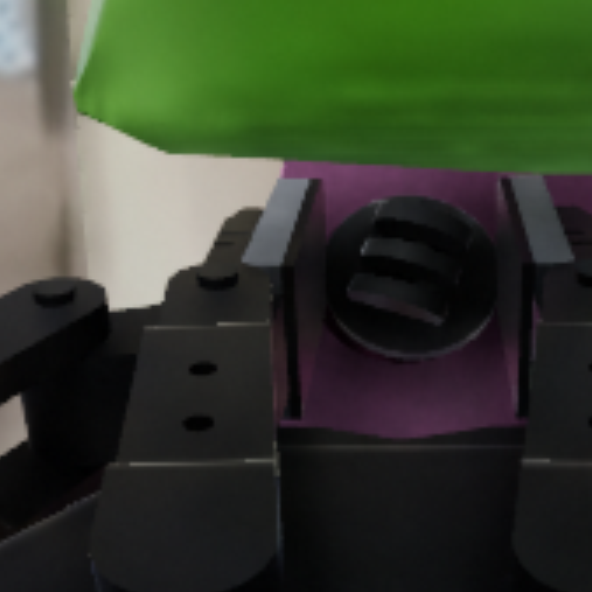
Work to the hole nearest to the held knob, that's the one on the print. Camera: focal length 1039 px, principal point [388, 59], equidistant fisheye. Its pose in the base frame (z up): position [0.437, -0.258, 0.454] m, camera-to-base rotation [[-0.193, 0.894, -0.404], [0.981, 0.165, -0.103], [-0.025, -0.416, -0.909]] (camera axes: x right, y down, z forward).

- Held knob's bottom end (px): [411, 283]
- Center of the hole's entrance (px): [401, 282]
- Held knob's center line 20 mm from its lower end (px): [410, 253]
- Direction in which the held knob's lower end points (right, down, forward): [0.03, 0.43, 0.90]

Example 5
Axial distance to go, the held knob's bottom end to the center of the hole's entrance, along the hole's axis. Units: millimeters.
Hard to tell when looking along the axis: about 0 to 10 mm. A look from the side would help.
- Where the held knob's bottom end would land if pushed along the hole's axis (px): [411, 284]
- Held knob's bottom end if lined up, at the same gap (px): [400, 280]

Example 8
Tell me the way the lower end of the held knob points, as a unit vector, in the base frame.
[0.01, 0.01, -1.00]

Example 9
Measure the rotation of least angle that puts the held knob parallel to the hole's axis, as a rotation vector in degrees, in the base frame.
[-1, 1, 0]

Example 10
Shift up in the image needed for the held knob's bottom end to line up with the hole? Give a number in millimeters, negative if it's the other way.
+0.5

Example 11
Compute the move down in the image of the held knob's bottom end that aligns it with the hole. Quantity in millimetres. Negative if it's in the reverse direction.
-0.5

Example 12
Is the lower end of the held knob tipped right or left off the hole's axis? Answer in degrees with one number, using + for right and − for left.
0

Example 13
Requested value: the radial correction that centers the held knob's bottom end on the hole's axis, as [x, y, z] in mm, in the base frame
[-0.1, -1.8, 0.0]

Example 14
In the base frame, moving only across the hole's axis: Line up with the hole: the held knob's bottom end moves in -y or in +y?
-y
